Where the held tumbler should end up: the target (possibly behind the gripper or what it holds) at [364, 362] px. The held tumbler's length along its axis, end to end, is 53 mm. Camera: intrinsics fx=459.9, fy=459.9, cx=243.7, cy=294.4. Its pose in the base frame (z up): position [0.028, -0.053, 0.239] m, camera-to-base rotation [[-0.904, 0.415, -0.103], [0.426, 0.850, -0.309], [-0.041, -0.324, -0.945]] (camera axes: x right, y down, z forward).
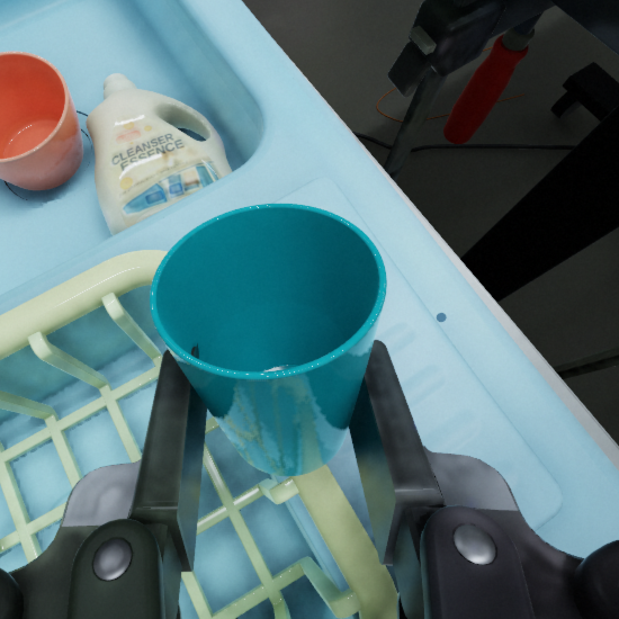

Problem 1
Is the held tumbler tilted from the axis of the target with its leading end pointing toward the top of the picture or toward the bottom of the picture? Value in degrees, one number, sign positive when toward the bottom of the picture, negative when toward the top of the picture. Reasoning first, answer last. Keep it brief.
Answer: Leading end at [287, 417]
50 mm back along its center line: [265, 287]
If it were straight, that would be at [302, 394]
The difference has a component of 112.8 px toward the top of the picture
At about 5.86 px/mm, that's 112.8 / 5.86 = 19.2 mm
Its rear end leans asin(19.2 / 50) = 23° that way, so its leading end points toward the bottom of the picture
Answer: 23

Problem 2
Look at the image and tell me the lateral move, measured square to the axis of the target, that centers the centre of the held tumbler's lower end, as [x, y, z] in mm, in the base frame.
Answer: [-29.1, -5.0, 0.0]

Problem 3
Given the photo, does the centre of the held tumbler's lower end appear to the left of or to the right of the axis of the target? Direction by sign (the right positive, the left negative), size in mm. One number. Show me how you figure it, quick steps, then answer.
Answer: Leading end at [287, 417], target at [364, 362]
Gap along the axis ≈ 14.2 mm
Pushed straight on, it lands at [284, 421]
Its miss has a component of 83.3 px to the left
Scale that way ≈ 3.44 px/mm
Offset = 83.3 / 3.44 = 24.2 mm
Answer: -24.2

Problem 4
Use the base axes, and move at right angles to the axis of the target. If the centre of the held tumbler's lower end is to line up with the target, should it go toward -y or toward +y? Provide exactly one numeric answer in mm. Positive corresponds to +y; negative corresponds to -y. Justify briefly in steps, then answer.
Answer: Move to the right ≈ 24.2 mm, along [-0.90, 0.43, 0.00]
Move toward the bottom of the picture ≈ -16.9 mm, along [0.43, 0.90, 0.00]
y: 24.2 × 0.43 + -16.9 × 0.9 = -4.8 mm
Answer: -4.8

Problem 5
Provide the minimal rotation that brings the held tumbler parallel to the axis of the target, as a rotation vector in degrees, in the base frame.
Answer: [-23, 4, 0]

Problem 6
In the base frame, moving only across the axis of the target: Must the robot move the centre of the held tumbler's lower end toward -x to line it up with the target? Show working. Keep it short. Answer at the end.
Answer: Move to the right ≈ 24.2 mm, along [-0.90, 0.43, 0.00]
Move toward the bottom of the picture ≈ -16.9 mm, along [0.43, 0.90, 0.00]
x: 24.2 × -0.9 + -16.9 × 0.43 = -29.0 mm
Answer: Yes

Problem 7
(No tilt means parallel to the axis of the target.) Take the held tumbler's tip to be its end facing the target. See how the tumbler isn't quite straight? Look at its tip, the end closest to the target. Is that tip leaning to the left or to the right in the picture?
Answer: Right

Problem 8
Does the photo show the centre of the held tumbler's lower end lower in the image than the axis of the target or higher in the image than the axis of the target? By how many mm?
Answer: Lower, 16.9 mm

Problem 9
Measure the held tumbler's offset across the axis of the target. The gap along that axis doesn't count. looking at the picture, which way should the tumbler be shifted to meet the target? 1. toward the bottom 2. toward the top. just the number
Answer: 2

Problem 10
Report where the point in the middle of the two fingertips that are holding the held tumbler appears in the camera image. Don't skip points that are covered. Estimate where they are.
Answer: [272, 368]

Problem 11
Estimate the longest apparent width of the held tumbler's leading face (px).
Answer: 120 px

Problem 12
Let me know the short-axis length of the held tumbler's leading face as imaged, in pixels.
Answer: 111 px

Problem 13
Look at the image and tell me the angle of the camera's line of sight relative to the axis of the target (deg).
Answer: 16°

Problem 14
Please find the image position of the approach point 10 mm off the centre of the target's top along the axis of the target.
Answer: [372, 355]

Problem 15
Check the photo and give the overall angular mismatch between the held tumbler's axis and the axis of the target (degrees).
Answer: 24°
